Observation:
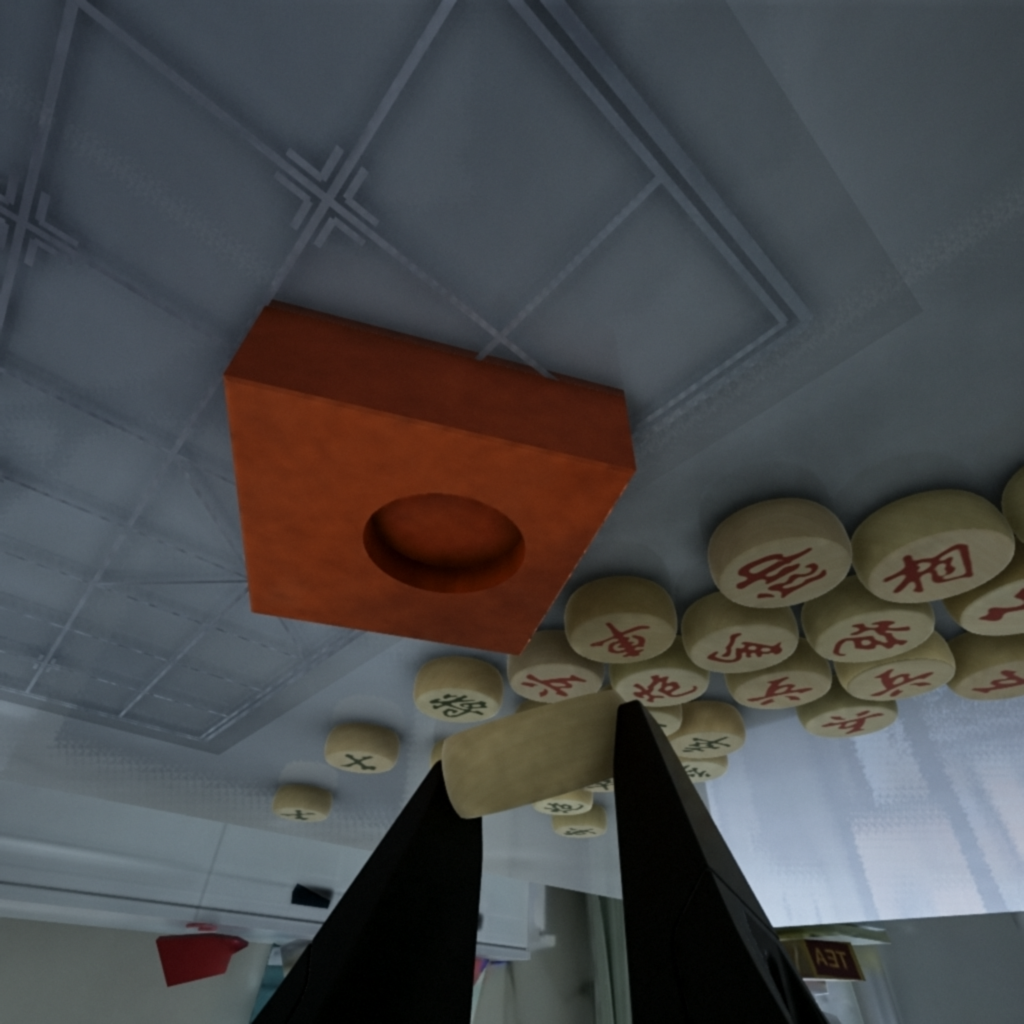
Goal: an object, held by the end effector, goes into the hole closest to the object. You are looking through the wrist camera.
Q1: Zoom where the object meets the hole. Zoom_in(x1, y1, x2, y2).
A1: zoom_in(180, 310, 800, 930)
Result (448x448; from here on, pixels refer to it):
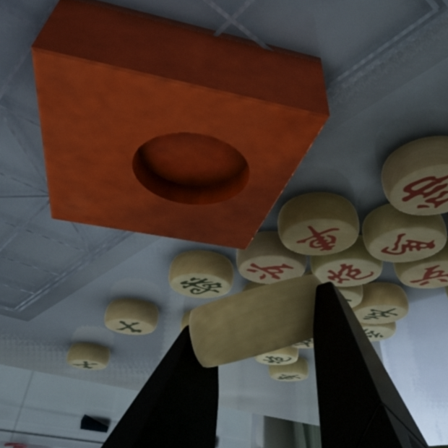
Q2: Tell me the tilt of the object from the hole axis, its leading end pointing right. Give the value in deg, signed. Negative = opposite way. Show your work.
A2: Leading end at (253, 293)
10 mm back along its center line: (264, 333)
If it were straight, that would be at (253, 332)
The difference has a component of 12.3 px right
At about 3.96 px/mm, that's 12.3 / 3.96 = 3.1 mm
Its tail end leans asin(3.1 / 10) = 18° that way, so its leading end points left
So: -18
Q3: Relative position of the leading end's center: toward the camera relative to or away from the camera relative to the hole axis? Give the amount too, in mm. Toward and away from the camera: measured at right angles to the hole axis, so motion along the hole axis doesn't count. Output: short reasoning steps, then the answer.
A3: Leading end at (253, 293), hole at (191, 172)
Gap along the axis ≈ 37.2 mm
Pushed straight in, it lands at (254, 179)
Its miss has a component of 2.9 px away from the camera
Scale that way ≈ 1.88 px/mm
Offset = 2.9 / 1.88 = 1.5 mm
So: 1.5 mm away
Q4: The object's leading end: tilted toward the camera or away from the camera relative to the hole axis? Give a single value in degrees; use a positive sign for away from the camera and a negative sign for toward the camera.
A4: -17
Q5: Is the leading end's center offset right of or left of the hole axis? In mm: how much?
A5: 20.4 mm right
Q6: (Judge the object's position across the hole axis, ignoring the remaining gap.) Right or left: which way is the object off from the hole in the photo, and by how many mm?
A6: Right, 20.4 mm
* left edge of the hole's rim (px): (132, 168)
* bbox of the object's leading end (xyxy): [188, 273, 317, 311]
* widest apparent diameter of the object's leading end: 134 px
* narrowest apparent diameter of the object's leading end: 9 px
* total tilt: 24 degrees
